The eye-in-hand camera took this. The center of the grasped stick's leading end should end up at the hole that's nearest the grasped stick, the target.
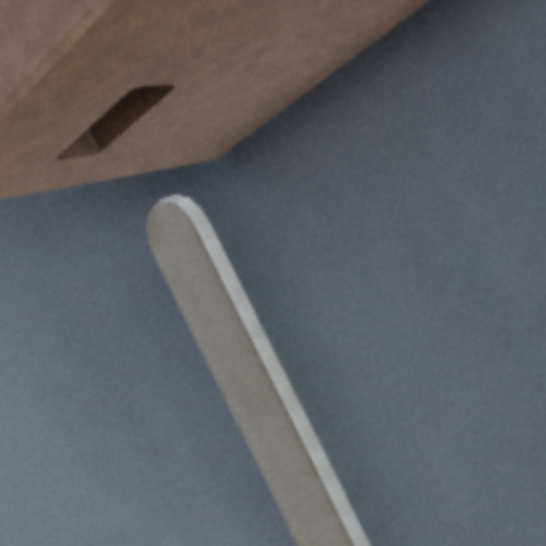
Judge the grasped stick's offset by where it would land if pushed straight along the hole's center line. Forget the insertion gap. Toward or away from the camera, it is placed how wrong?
Too much toward the camera

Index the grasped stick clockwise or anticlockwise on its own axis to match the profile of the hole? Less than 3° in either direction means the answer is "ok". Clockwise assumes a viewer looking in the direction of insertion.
Clockwise

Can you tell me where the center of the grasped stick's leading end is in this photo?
[161, 201]

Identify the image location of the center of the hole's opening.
[114, 123]

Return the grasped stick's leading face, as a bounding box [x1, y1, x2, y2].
[136, 181, 187, 218]

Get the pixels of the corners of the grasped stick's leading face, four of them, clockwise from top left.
[136, 218], [171, 187], [187, 181], [151, 213]

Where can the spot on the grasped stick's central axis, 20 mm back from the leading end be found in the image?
[294, 470]

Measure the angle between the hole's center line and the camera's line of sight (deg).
72°

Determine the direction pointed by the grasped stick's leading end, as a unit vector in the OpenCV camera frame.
[-0.45, -0.89, 0.02]

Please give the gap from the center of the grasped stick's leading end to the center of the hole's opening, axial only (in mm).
7.3 mm

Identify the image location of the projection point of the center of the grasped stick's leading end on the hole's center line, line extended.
[160, 213]

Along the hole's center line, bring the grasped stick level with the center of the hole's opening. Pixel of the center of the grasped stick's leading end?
[112, 105]
